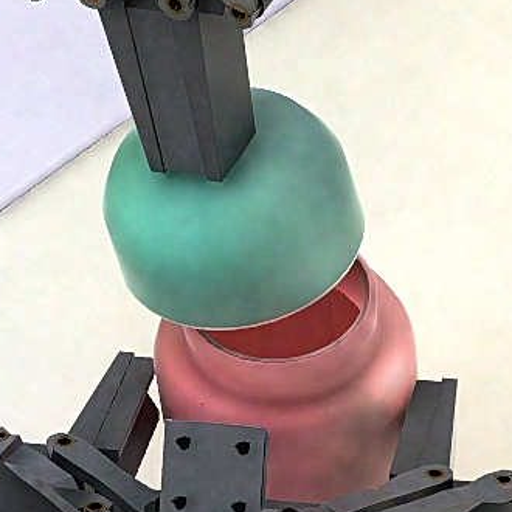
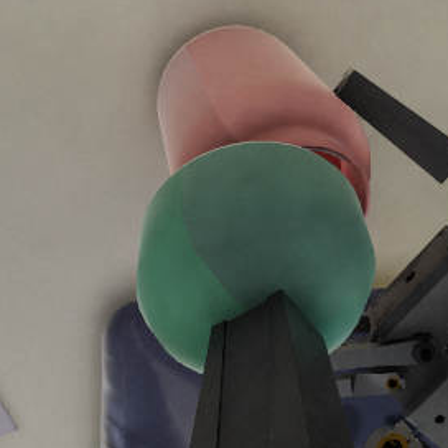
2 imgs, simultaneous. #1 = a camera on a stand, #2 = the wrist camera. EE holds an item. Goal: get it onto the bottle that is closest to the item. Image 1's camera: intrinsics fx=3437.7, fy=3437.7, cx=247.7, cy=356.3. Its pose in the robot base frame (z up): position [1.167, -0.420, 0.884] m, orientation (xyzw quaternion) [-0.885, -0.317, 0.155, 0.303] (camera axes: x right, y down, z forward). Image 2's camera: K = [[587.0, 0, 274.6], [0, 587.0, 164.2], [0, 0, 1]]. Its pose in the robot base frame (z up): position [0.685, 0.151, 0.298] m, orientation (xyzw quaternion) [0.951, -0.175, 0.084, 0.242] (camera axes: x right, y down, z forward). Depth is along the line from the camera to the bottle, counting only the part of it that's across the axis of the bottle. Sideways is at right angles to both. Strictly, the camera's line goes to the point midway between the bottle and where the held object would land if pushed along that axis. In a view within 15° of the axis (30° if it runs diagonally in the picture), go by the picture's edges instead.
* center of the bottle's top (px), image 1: (277, 292)
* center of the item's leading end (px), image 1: (243, 243)
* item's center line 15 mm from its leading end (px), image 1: (231, 207)
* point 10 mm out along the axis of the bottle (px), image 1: (274, 269)
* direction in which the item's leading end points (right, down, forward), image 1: [0.23, 0.67, 0.70]
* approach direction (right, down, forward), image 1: [0.08, 0.63, 0.77]
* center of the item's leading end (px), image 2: (251, 233)
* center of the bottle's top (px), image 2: (295, 215)
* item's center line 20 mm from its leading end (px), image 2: (256, 273)
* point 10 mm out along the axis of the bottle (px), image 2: (303, 230)
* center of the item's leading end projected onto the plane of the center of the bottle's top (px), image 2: (247, 223)
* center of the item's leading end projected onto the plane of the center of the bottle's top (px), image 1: (245, 257)
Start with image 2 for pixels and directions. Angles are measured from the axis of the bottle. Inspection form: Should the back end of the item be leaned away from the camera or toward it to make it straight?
The back end should be leaned 2° toward the camera.
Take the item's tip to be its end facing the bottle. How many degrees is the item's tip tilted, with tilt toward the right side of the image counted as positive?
9°
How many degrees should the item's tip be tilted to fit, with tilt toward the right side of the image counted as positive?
-9°
